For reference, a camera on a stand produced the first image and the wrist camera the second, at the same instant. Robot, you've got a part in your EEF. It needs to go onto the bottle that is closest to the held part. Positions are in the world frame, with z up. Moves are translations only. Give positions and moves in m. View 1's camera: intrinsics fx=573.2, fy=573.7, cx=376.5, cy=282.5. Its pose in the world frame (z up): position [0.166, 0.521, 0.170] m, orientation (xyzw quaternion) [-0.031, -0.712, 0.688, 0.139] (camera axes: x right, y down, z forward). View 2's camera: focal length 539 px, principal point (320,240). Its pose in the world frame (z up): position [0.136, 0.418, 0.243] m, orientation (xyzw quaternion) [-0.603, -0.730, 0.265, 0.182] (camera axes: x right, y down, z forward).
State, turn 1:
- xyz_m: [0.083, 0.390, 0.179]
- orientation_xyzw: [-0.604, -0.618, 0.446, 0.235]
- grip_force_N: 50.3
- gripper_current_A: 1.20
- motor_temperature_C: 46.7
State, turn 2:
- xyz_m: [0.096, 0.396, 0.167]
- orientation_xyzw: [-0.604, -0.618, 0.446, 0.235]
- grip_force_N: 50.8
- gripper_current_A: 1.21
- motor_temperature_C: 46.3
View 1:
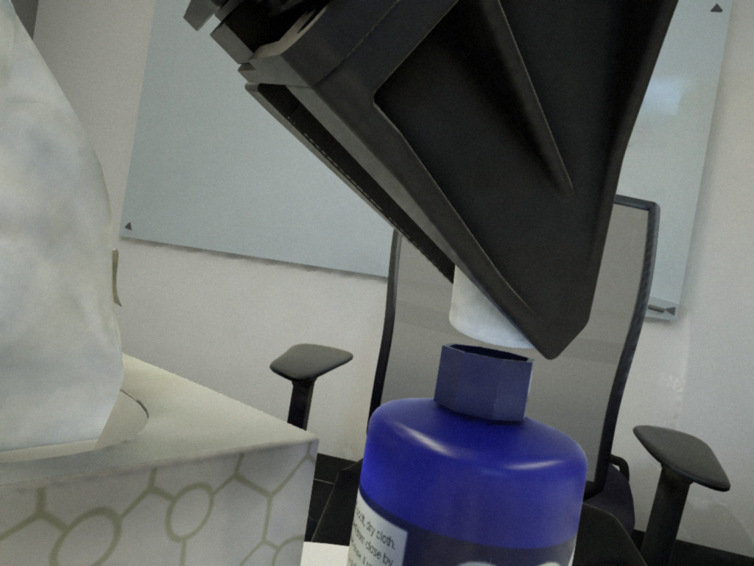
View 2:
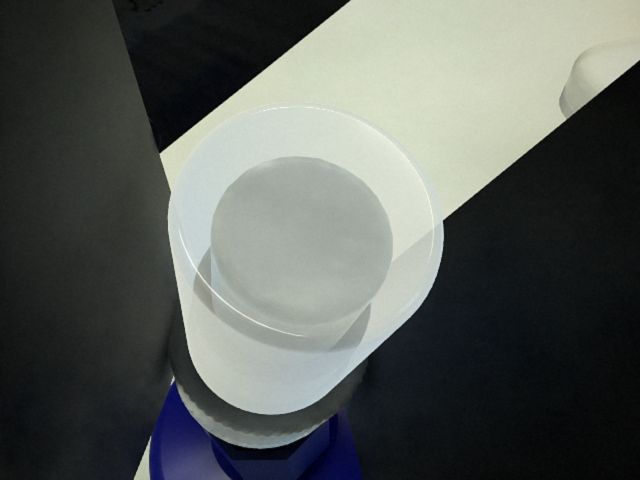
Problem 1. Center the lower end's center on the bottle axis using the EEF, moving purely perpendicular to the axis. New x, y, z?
[0.100, 0.396, 0.167]
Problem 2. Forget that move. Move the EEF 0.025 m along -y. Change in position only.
[0.000, -0.025, 0.000]
